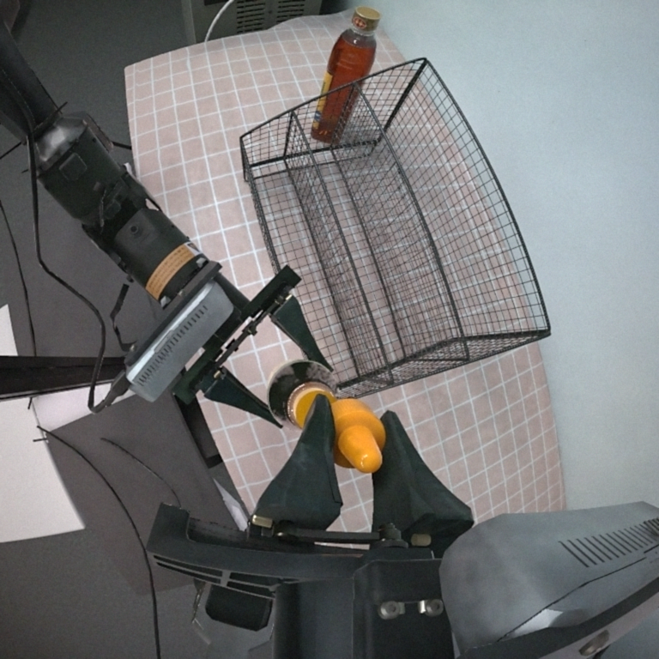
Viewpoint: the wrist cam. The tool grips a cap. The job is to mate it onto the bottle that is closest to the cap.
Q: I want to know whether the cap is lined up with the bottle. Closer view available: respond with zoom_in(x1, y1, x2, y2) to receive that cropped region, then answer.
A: zoom_in(280, 340, 420, 480)
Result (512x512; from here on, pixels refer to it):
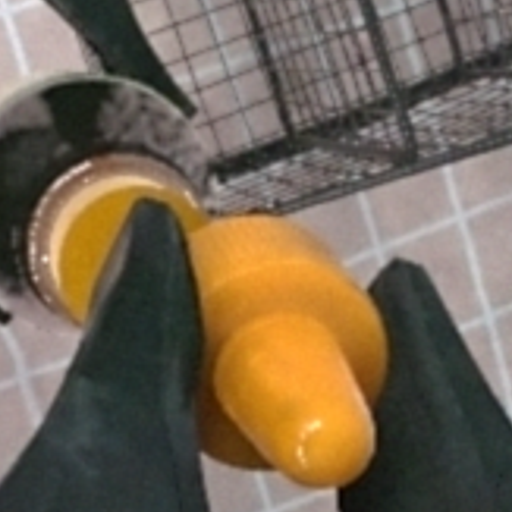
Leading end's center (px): [247, 321]
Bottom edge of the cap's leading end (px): [243, 422]
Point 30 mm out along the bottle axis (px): [175, 303]
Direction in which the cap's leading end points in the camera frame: [-0.14, -0.04, 0.99]
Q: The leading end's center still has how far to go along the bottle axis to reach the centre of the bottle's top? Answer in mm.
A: Hard to tell when looking along the axis: probably 10 to 30 mm. A side view would help.
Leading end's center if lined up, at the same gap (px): [161, 289]
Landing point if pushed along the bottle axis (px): [217, 296]
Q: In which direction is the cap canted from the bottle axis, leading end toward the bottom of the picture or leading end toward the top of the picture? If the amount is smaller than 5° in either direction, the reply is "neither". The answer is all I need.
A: Up
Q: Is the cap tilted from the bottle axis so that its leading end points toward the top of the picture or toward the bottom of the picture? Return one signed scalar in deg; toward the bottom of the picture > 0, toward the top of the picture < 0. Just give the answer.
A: -7
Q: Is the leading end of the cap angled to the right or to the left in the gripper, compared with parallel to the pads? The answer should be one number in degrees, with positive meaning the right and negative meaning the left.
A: 0
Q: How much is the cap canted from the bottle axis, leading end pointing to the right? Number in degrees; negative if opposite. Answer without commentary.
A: 3
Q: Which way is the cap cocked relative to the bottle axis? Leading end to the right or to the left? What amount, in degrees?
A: 3° right
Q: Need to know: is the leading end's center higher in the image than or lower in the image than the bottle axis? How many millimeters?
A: 5.3 mm lower
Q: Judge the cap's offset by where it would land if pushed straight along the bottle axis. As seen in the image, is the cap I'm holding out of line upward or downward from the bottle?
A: downward
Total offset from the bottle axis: 13.4 mm
